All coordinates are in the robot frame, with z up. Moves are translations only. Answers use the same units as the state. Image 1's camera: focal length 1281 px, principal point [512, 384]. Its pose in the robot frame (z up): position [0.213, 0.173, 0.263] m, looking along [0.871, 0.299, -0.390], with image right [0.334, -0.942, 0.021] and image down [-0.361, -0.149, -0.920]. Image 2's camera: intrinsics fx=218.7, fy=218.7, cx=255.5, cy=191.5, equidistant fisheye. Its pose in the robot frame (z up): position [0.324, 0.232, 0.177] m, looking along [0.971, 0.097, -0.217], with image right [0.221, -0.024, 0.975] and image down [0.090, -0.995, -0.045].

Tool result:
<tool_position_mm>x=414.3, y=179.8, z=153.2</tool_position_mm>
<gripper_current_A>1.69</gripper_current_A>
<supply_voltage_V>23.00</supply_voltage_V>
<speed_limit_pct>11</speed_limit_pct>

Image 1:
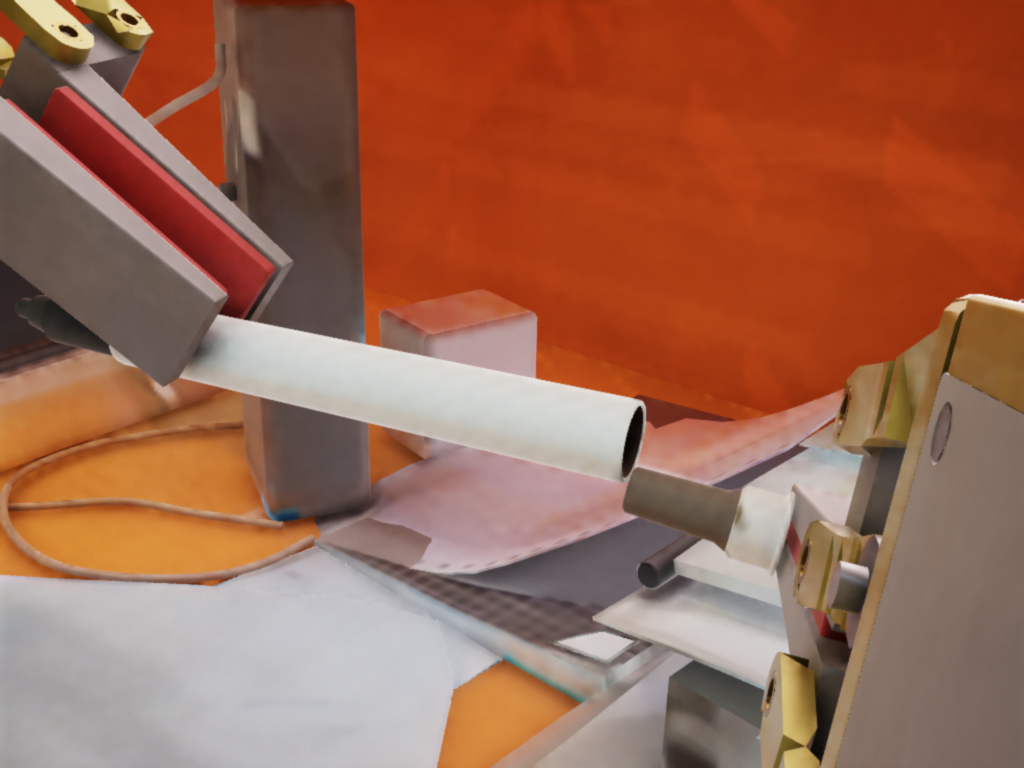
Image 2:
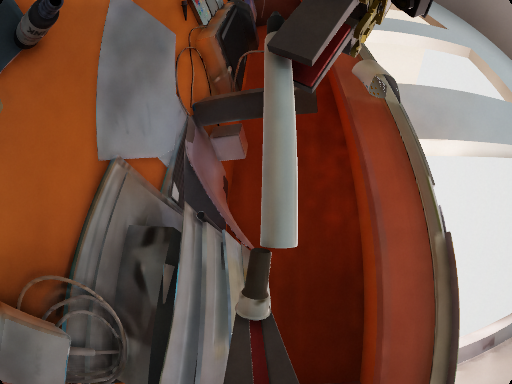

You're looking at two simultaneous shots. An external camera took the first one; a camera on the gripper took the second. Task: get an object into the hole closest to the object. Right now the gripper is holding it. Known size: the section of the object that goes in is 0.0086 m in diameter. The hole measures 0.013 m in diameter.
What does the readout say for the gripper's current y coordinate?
179.8
